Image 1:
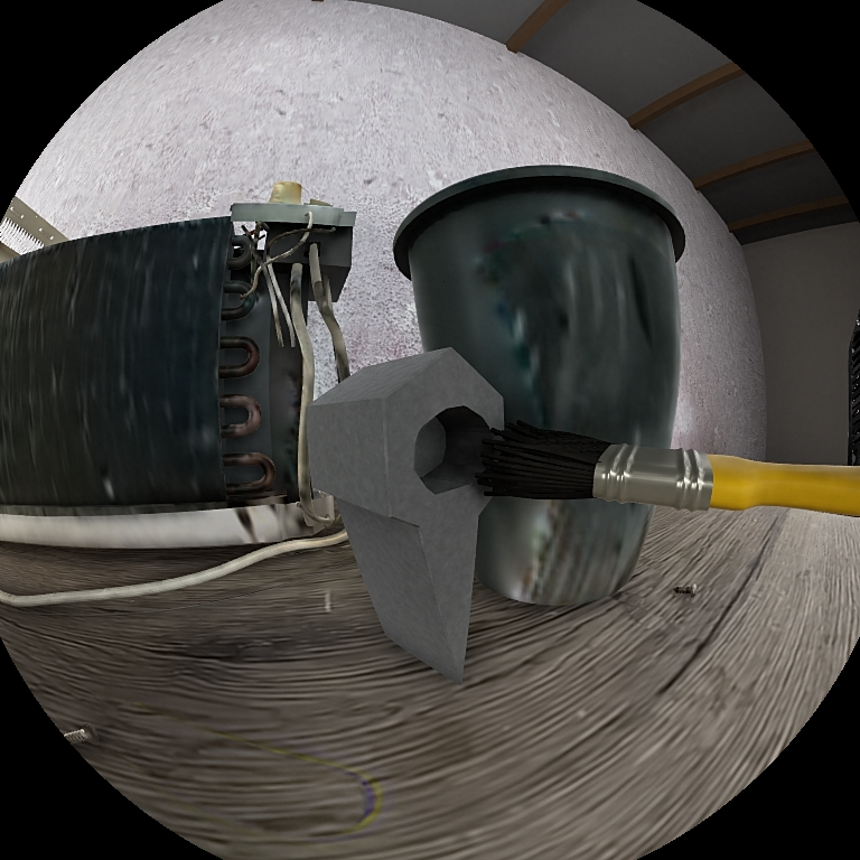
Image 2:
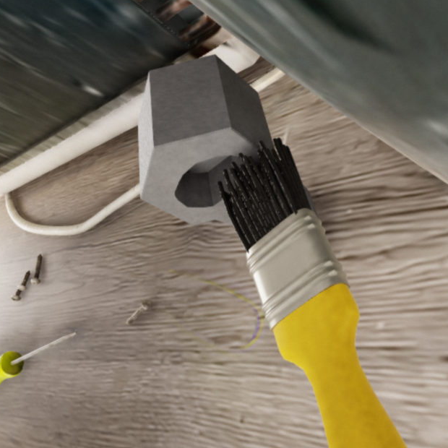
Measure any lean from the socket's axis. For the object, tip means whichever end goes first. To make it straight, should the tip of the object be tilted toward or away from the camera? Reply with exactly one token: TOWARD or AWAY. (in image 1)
AWAY
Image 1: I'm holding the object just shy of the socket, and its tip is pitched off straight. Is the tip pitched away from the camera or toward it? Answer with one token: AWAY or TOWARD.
TOWARD
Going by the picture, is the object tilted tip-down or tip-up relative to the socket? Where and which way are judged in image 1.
tip-up
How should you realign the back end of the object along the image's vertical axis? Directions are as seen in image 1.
Tilt it up
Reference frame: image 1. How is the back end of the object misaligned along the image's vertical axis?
Tilted down
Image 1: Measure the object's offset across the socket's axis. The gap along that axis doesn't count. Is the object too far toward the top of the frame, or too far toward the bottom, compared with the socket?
Too far toward the bottom
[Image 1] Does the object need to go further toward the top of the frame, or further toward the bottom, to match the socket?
Further toward the top
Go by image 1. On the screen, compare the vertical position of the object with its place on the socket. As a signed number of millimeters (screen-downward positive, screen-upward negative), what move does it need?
-1 mm
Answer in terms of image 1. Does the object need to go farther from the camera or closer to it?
Closer to the camera, by 16 mm.
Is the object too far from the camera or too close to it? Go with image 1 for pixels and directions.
Too far from the camera, by 16 mm.
